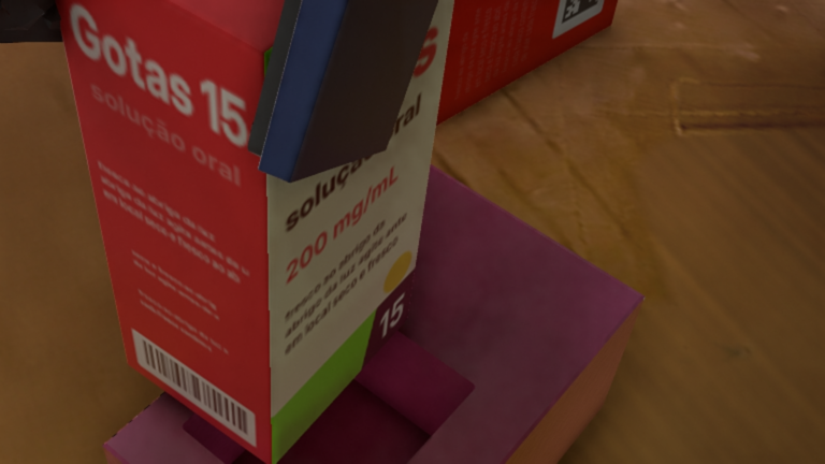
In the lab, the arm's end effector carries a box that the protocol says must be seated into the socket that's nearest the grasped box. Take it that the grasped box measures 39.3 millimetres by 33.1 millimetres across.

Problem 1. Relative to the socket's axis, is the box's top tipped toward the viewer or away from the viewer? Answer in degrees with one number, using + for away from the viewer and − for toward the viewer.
+1

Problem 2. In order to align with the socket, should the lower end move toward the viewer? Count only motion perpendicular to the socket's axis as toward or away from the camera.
yes

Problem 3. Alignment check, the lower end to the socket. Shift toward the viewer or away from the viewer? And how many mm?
toward, 13.1 mm

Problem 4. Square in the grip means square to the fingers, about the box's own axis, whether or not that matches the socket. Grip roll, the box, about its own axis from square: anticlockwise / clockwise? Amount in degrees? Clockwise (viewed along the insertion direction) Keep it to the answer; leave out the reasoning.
clockwise, 8°

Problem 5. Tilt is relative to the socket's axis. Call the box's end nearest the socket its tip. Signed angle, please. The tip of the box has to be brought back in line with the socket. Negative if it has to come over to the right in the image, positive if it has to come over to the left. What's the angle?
-2°

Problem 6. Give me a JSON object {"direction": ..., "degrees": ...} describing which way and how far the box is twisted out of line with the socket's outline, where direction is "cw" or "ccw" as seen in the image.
{"direction": "ccw", "degrees": 4}

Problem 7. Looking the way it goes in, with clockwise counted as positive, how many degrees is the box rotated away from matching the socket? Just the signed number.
-4
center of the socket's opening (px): (332, 406)
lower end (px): (272, 341)
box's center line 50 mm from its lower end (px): (268, 142)
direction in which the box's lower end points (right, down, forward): [-0.09, 0.66, 0.75]
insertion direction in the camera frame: [-0.06, 0.65, 0.76]
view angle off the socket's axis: 31°
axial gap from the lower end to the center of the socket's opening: 1.5 mm
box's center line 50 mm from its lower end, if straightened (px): (258, 145)
